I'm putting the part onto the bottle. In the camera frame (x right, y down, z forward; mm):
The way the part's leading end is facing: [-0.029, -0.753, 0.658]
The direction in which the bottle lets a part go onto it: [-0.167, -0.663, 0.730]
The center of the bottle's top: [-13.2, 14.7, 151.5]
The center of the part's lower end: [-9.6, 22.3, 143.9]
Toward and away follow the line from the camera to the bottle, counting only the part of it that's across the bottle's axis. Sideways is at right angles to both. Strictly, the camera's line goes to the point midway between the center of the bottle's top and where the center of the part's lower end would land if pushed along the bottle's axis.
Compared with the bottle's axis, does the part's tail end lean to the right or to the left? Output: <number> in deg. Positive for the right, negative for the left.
-8
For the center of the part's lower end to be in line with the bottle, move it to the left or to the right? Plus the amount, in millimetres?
Left, 1.8 mm
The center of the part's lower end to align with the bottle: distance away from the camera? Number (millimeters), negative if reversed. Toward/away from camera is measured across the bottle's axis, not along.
-0.6
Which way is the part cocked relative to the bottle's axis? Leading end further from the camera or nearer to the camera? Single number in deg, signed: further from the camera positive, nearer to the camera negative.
-6
